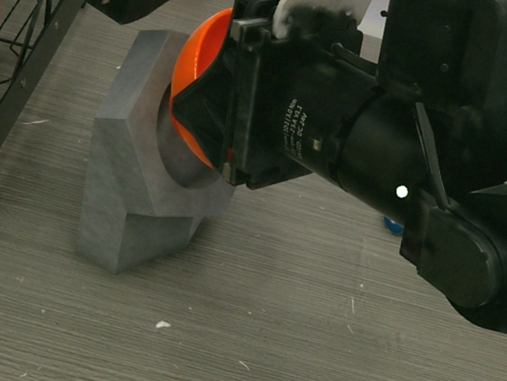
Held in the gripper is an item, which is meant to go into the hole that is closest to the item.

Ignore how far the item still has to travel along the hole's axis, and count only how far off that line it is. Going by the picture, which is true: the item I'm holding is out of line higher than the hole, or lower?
higher
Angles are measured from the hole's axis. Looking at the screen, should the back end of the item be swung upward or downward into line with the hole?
downward
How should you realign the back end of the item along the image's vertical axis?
Tilt it down
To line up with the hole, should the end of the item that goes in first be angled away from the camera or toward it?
toward
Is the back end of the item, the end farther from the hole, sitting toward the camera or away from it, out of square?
Toward the camera
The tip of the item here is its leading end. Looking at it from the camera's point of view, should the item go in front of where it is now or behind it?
behind
